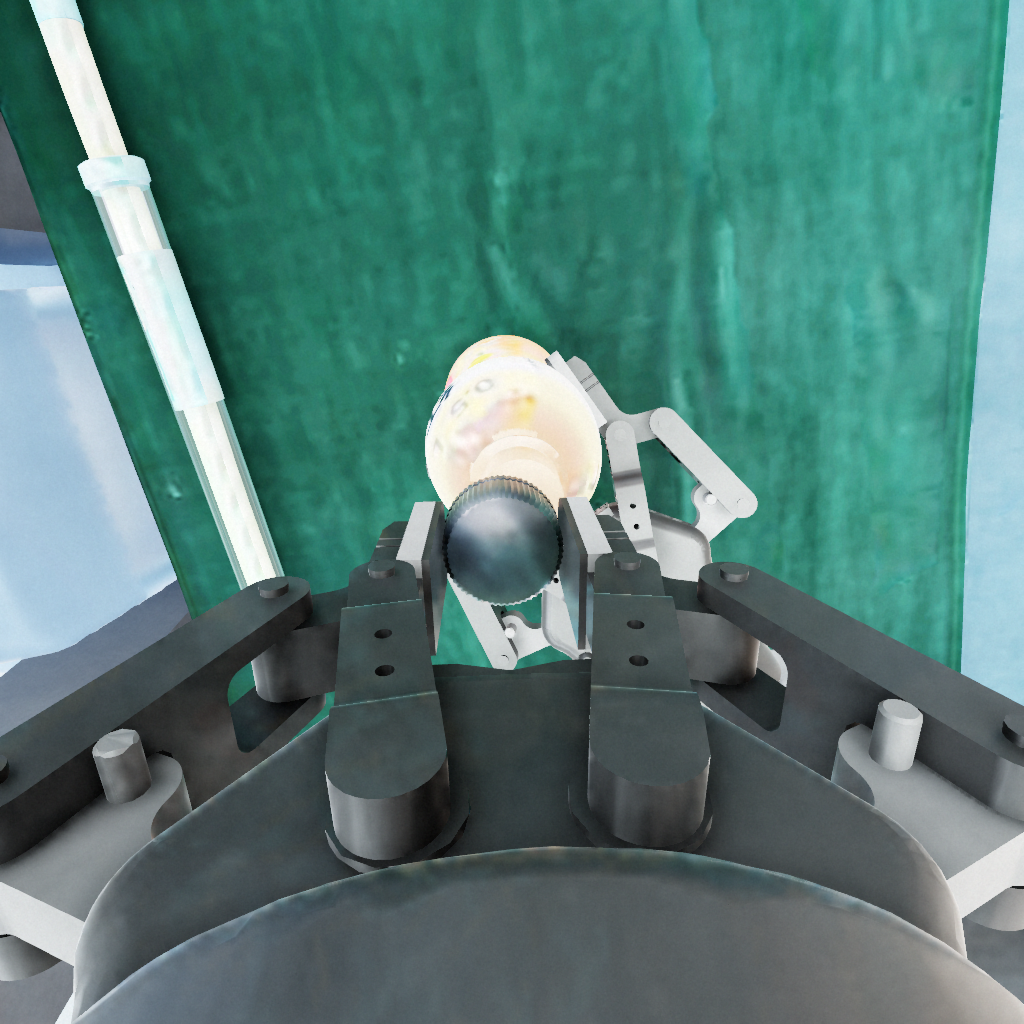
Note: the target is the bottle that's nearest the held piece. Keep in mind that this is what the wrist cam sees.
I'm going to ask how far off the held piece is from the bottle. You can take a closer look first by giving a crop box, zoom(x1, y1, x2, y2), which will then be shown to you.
zoom(390, 410, 640, 660)
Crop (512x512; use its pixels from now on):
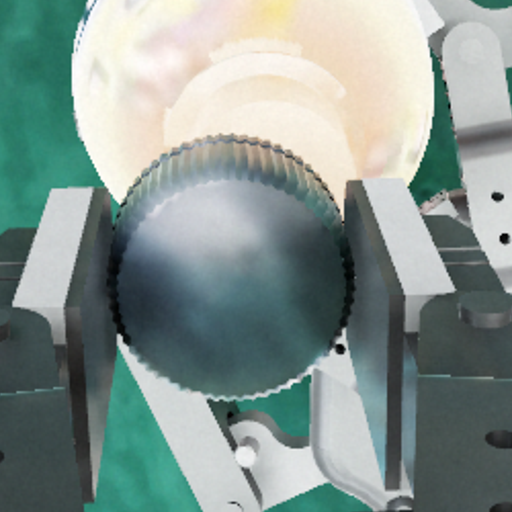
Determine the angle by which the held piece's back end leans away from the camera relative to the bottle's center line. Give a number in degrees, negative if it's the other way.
-4.1
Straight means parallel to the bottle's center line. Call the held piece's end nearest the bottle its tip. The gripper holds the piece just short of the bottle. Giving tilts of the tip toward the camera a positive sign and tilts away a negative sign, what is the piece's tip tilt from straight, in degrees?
-4.1°
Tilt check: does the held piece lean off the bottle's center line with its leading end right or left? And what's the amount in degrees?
0.5° left
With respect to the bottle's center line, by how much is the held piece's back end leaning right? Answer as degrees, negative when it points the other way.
0.5
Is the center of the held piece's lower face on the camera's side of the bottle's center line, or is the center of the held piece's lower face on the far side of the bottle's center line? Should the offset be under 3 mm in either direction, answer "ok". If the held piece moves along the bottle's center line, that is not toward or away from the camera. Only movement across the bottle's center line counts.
ok
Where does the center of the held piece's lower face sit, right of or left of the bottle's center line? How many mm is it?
6 mm left
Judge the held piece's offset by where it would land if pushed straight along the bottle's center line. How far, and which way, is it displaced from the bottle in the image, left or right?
6 mm left
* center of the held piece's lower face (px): (228, 247)
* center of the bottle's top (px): (269, 186)
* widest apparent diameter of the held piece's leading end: 234 px
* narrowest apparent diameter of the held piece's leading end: 222 px
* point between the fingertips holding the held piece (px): (229, 277)
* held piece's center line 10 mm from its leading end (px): (230, 271)
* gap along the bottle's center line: 18 mm
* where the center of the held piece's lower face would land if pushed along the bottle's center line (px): (226, 200)
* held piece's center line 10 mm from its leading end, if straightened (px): (230, 277)
